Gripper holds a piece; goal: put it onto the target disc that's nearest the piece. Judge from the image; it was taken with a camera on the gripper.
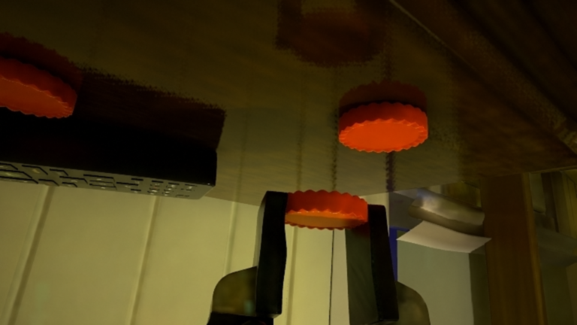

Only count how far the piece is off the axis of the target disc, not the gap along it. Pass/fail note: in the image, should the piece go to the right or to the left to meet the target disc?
To the right

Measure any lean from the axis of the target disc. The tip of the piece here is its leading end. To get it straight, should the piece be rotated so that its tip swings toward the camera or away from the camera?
Toward the camera
